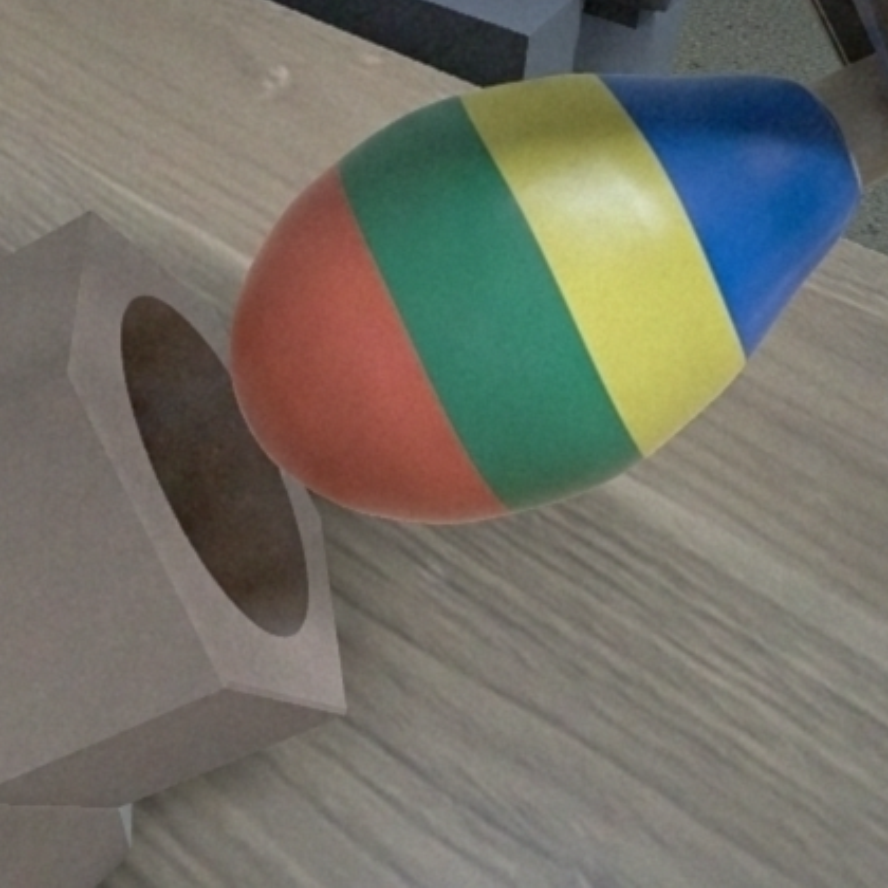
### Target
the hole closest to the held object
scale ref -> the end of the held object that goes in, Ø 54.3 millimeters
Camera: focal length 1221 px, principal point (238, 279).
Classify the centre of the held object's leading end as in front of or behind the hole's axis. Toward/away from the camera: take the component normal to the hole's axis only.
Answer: in front

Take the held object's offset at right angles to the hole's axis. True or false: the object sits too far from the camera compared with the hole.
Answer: False

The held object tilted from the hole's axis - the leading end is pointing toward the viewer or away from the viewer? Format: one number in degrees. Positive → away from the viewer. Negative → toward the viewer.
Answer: -1

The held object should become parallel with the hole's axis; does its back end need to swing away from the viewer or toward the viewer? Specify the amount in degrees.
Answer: toward, 1°

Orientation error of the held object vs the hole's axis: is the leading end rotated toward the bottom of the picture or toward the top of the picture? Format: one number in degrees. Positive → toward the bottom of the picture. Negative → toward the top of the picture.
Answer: 0
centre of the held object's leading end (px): (249, 418)
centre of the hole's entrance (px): (220, 459)
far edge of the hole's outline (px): (264, 436)
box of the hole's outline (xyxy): [120, 296, 308, 636]
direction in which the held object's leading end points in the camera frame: [-0.87, 0.45, 0.22]
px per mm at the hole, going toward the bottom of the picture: 6.5
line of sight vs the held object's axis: 75°
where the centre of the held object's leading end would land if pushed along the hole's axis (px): (195, 445)
